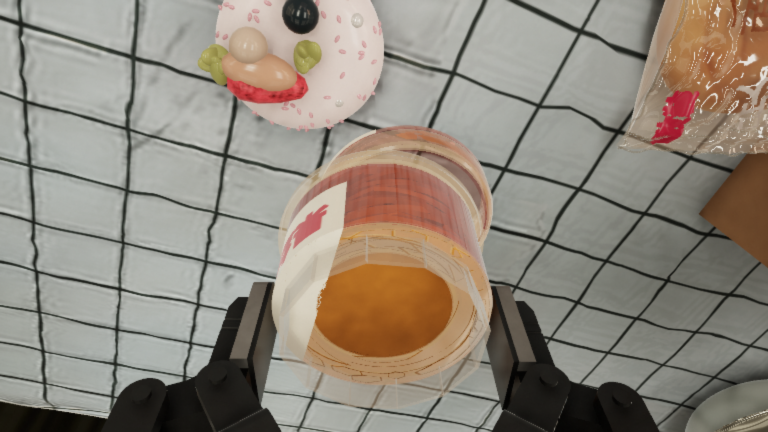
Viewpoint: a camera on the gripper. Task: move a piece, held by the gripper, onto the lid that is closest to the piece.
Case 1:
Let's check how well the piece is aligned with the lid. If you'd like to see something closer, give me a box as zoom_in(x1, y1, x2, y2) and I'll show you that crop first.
zoom_in(150, 22, 560, 432)
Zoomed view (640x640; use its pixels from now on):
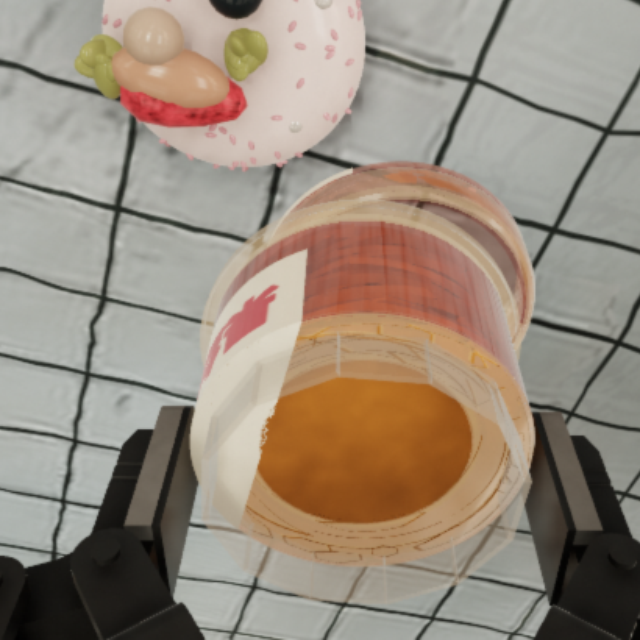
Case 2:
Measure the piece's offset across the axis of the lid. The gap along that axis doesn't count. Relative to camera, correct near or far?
Near
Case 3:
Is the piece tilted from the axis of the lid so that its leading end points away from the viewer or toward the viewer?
Away
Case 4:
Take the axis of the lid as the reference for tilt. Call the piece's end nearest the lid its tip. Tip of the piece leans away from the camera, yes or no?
Yes
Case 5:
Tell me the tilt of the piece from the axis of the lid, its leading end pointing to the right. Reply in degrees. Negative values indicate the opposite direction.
0
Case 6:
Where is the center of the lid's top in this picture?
(398, 312)
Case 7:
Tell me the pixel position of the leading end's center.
(360, 337)
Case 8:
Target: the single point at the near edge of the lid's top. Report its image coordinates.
(393, 189)
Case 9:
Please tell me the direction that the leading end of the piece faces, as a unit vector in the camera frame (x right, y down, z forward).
[-0.02, -0.54, 0.84]
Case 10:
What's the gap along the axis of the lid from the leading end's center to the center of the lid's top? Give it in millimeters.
4 mm
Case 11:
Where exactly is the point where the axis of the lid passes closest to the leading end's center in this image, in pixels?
(399, 322)
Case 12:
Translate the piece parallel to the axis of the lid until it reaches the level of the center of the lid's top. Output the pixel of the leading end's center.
(360, 327)
